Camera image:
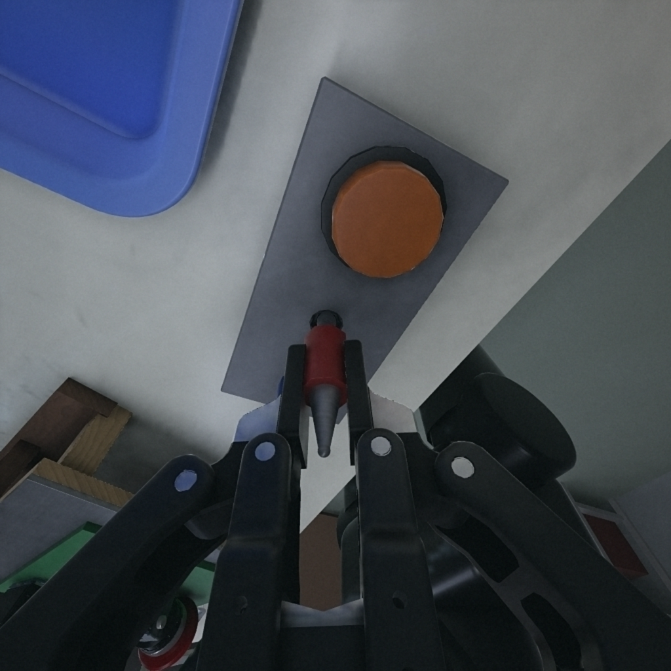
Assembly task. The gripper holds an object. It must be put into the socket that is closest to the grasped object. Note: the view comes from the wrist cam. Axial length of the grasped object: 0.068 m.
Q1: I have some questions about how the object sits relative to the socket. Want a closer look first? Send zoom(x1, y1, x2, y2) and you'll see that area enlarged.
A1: zoom(270, 250, 370, 350)
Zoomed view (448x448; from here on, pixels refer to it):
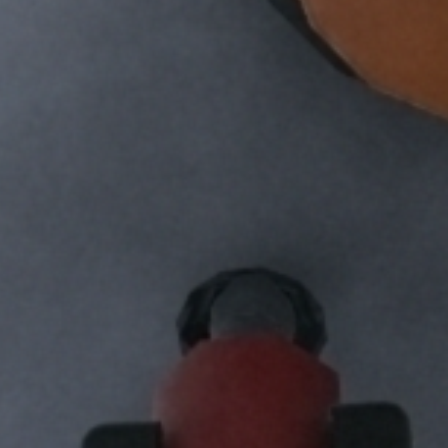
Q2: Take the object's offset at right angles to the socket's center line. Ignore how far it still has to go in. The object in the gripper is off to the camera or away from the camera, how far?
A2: To the camera, 5.4 mm.
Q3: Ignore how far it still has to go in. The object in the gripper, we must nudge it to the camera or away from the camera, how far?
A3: Away from the camera, 5.4 mm.
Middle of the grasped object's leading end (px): (253, 293)
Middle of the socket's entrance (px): (251, 331)
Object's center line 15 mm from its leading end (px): (251, 387)
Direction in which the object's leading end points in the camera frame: [-0.01, -0.61, 0.79]
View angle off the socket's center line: 35 deg
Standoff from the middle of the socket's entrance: 1.2 mm
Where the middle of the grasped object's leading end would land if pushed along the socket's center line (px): (253, 286)
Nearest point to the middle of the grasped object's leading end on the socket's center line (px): (251, 338)
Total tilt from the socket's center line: 1 deg
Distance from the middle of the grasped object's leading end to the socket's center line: 5.4 mm
